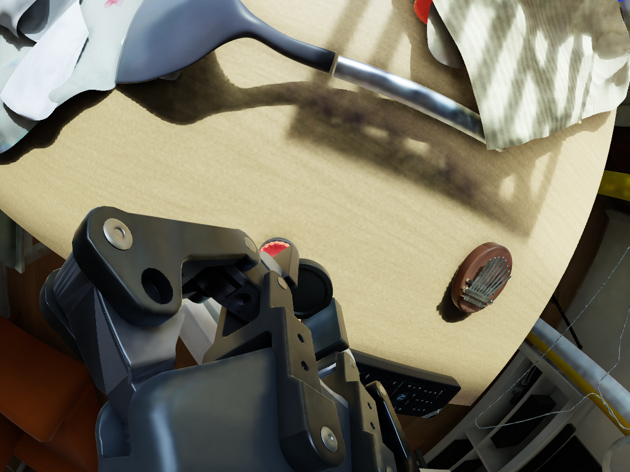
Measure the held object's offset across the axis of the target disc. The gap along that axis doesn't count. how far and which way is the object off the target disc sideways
14.4 mm right
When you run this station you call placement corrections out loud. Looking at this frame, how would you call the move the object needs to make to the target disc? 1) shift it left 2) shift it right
1
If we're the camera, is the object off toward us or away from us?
toward us
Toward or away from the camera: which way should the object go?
Away from the camera
